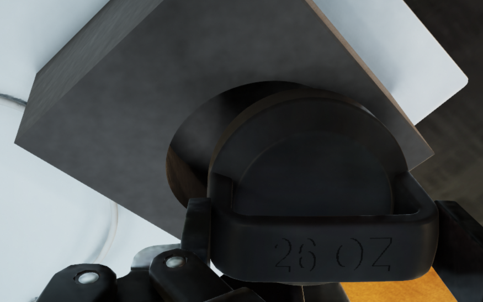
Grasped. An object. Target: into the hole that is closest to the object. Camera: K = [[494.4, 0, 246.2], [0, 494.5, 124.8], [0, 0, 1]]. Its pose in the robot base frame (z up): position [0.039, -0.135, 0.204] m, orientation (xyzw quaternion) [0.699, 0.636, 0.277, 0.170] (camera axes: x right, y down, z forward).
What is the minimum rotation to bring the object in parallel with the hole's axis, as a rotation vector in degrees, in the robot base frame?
[-6, 21, 0]
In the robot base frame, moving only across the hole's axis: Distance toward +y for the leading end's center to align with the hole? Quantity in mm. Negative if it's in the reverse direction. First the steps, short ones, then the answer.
Move to the right ≈ -13.5 mm, along [-0.25, 0.97, 0.00]
Move further from the camera ≈ -3.5 mm, along [0.97, 0.25, 0.00]
y: -13.5 × 0.97 + -3.5 × 0.25 = -14.0 mm
Final answer: -14.0
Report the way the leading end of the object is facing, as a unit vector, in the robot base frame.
[0.36, 0.11, -0.93]
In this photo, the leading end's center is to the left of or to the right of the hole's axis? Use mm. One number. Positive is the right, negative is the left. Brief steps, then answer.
Leading end at (303, 181), hole at (261, 162)
Gap along the axis ≈ 14.4 mm
Pushed straight in, it lands at (294, 157)
Its miss has a component of 32.0 px to the right
Scale that way ≈ 2.38 px/mm
Offset = 32.0 / 2.38 = 13.4 mm
Final answer: +13.4
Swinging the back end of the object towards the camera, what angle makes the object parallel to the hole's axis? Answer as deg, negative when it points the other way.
-22
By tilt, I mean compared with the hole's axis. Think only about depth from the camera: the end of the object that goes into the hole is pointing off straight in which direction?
Away from the camera
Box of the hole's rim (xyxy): [165, 80, 353, 227]
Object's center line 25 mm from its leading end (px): (313, 208)
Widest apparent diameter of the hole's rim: 191 px
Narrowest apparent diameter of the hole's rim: 141 px
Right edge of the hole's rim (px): (352, 131)
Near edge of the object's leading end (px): (274, 92)
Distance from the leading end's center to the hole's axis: 13.9 mm
